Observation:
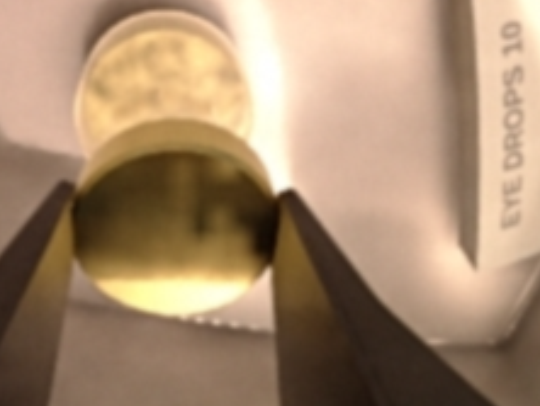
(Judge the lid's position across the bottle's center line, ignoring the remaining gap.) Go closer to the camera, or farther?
Farther.
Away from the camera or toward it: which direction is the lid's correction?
Away from the camera.
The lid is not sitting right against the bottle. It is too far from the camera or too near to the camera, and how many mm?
Too near to the camera, by 4.9 mm.
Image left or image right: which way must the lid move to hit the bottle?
Image left
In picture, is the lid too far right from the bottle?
Yes
